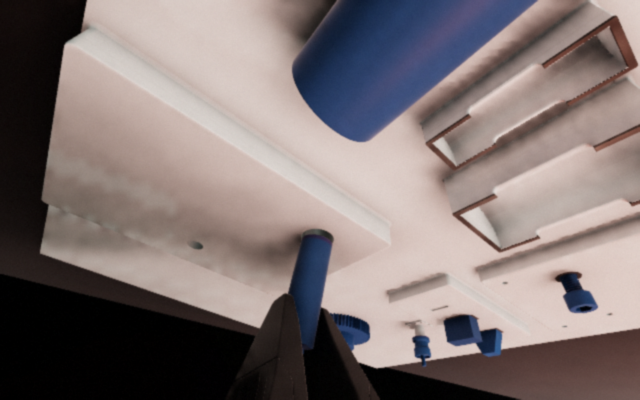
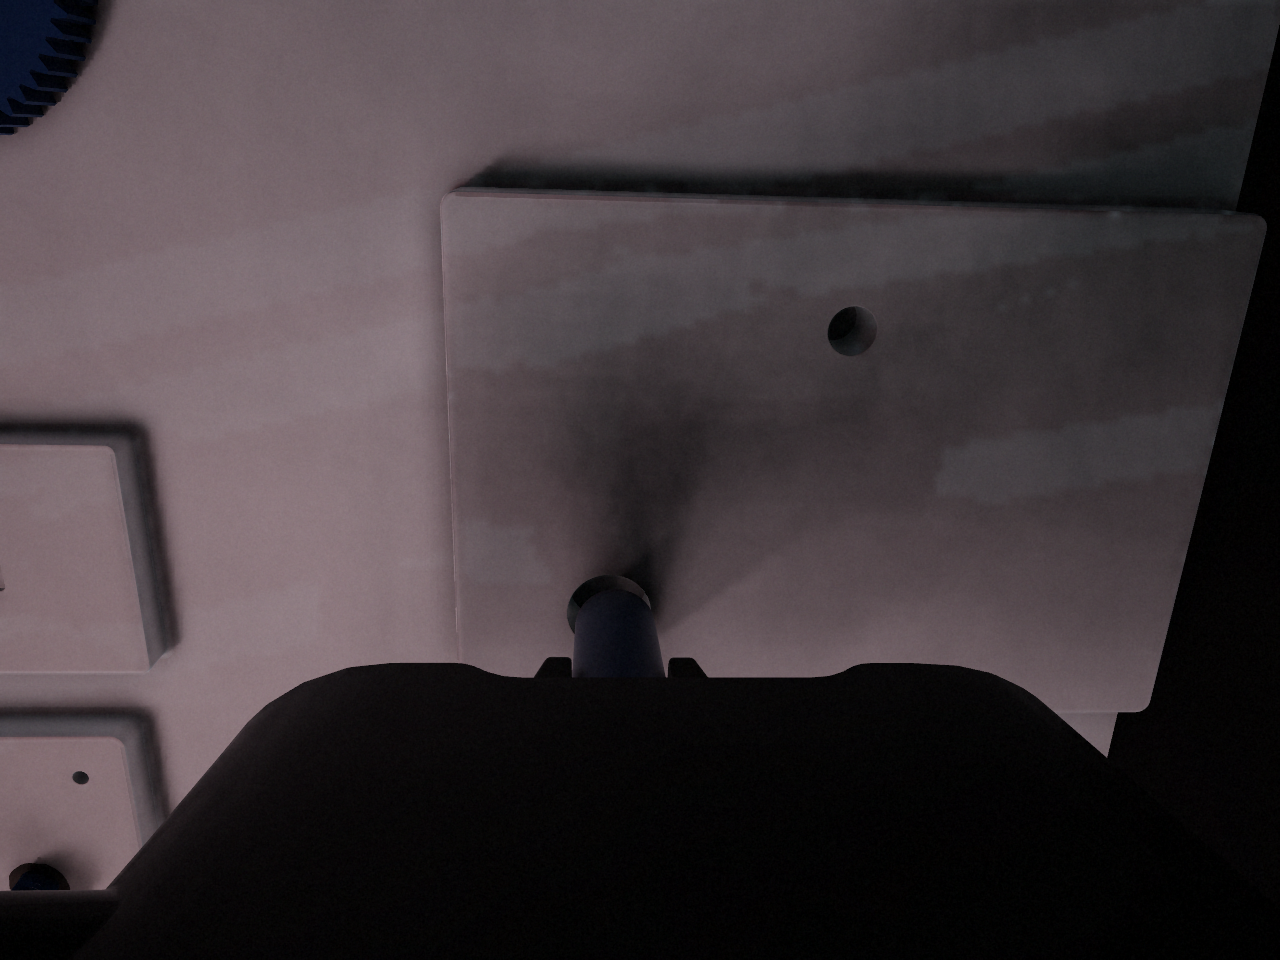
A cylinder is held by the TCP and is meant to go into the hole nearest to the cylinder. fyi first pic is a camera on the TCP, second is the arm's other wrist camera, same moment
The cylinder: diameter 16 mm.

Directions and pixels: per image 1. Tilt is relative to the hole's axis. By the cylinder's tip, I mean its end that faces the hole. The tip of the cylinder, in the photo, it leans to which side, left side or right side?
right
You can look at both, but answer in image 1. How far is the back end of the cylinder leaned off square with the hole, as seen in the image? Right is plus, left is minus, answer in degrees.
-5.3°
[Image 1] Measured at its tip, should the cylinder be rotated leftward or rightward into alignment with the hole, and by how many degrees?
Leftward, 5.3°
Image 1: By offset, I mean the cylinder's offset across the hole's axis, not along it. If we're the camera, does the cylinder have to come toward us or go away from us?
away from us
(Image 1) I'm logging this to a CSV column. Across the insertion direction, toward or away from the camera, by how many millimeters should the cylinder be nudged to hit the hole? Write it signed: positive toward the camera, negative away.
-1.9
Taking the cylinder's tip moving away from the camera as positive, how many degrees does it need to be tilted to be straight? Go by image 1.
8.2°
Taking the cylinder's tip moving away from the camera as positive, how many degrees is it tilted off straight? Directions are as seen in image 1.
-8.2°
